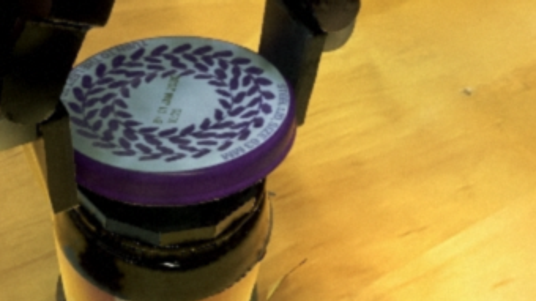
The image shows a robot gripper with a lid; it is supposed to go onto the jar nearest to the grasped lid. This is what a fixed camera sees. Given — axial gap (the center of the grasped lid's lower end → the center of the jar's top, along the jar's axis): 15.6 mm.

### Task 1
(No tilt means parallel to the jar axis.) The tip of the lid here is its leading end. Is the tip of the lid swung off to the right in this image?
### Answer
Yes.

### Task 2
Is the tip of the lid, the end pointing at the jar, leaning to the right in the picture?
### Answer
Yes

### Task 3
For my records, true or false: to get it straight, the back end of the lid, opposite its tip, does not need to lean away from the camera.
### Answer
True

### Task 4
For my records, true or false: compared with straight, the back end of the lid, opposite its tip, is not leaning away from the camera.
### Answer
False

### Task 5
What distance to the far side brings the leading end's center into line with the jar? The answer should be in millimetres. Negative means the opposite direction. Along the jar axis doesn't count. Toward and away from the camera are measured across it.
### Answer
4
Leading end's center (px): (175, 125)
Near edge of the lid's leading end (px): (166, 207)
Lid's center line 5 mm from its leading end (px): (174, 109)
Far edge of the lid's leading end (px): (183, 60)
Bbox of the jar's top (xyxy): [62, 72, 267, 233]
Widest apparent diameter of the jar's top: 205 px
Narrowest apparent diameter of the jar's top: 159 px
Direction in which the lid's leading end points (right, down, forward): [-0.03, 0.71, 0.70]
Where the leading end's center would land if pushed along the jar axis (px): (173, 159)
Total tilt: 16°
